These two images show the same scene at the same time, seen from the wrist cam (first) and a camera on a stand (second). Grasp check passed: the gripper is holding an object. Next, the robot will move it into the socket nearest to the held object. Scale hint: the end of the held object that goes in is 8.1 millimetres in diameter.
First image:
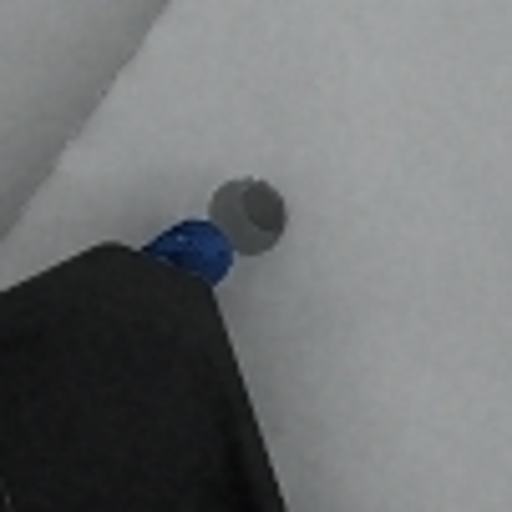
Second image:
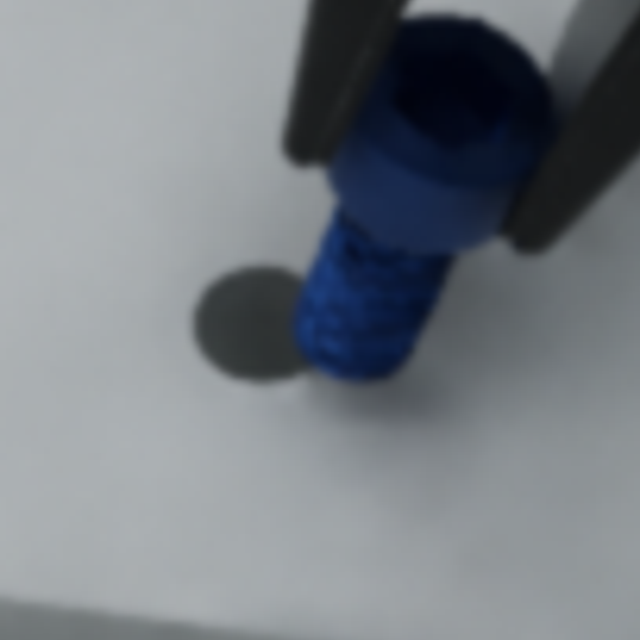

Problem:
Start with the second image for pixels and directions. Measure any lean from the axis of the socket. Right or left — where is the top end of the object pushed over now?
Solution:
It is pushed over to the right.

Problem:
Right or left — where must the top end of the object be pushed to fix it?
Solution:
It must be pushed to the left.

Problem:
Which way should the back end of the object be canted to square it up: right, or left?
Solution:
It should be canted left.

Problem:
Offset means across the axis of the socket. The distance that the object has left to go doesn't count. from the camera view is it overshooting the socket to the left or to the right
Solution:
to the right

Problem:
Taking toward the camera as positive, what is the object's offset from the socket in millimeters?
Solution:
2.2 mm

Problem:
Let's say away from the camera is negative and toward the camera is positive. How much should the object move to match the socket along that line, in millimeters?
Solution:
-2.2 mm

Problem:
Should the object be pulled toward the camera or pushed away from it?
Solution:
pushed

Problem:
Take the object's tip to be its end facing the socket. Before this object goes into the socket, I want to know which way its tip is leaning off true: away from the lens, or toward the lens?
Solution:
Away from the lens

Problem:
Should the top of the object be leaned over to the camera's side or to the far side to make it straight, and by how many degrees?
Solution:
To the far side, 2 degrees.
